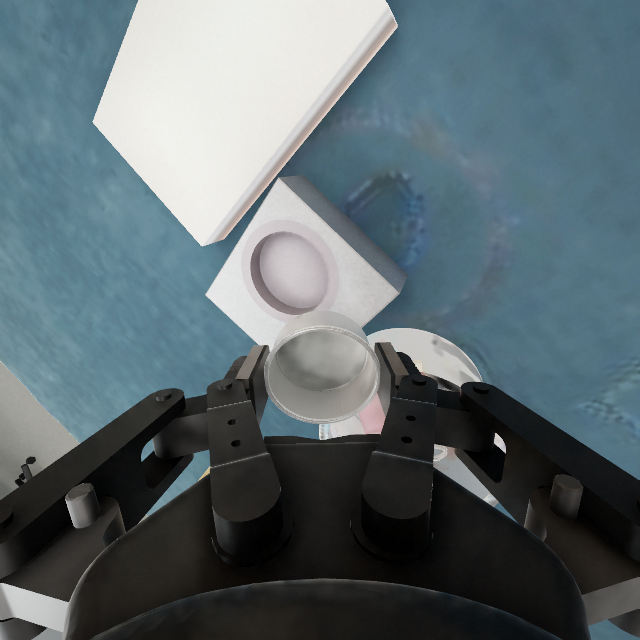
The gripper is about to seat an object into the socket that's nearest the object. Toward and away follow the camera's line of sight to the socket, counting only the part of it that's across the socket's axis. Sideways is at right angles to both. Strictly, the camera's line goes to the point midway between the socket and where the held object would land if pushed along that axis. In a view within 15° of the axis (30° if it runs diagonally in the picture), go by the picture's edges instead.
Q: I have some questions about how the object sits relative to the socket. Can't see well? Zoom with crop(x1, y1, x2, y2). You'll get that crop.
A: crop(180, 120, 500, 440)
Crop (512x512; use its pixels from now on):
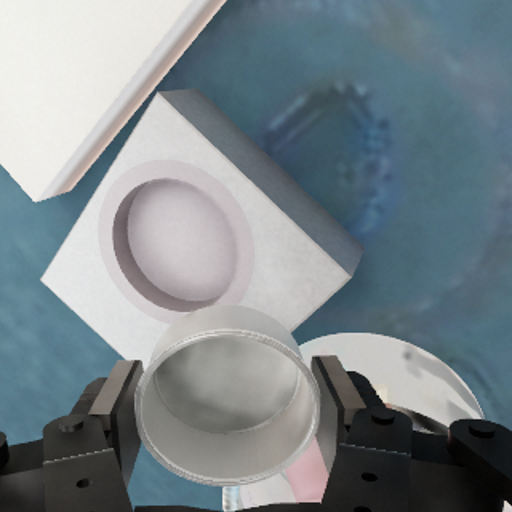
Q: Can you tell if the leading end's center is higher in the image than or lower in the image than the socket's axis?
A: Lower
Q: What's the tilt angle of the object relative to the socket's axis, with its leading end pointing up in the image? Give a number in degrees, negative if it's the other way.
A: 15
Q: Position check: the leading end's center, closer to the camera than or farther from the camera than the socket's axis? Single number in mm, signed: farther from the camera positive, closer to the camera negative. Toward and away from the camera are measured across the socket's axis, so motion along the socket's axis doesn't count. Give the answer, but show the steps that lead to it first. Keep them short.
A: Leading end at x=226, y=373, socket at x=172, y=248
Gap along the axis ≈ 34.5 mm
Pushed straight in, it lands at x=260, y=326
Its miss has a component of 9.2 px closer to the camera
Scale that way ≈ 2.39 px/mm
Offset = 9.2 / 2.39 = 3.8 mm
=> -3.8
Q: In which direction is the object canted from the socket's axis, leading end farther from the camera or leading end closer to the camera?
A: Farther
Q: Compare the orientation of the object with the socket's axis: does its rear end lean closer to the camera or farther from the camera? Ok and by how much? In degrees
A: Closer, 15 degrees
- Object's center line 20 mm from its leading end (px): x=227, y=411
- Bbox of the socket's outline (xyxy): [112, 178, 237, 312]
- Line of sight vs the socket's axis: 32 degrees
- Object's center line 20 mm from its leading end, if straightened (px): x=201, y=408
